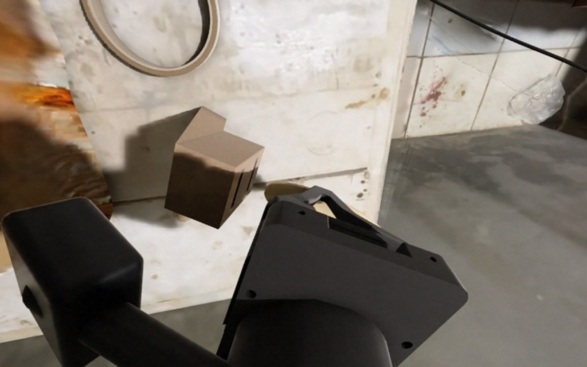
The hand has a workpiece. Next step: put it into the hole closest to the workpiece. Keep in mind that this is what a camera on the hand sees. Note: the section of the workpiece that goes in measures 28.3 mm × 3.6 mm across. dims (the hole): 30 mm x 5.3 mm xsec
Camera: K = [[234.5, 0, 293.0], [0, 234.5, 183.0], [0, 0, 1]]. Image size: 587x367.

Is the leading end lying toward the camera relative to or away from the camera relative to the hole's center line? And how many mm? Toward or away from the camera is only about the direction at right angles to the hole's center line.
Unclear from this view: somewhere between 2 mm away and 16 mm away. I'd look again from closer, or from another side.
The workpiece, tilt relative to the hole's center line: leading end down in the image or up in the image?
up
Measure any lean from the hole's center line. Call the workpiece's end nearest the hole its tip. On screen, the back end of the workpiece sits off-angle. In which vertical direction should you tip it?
Up
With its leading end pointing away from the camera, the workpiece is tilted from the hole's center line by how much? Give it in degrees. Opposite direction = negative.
+3
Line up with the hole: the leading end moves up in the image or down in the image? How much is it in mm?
down, 9 mm
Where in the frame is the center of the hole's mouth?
(236, 191)
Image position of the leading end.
(265, 189)
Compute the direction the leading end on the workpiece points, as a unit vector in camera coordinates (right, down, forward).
[-0.91, -0.41, 0.05]
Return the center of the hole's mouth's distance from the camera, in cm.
17.6 cm
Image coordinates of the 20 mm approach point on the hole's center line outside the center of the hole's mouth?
(262, 201)
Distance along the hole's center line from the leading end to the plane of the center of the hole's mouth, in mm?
18 mm
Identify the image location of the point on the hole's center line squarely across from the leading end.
(260, 200)
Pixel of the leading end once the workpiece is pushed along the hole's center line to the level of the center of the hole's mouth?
(242, 180)
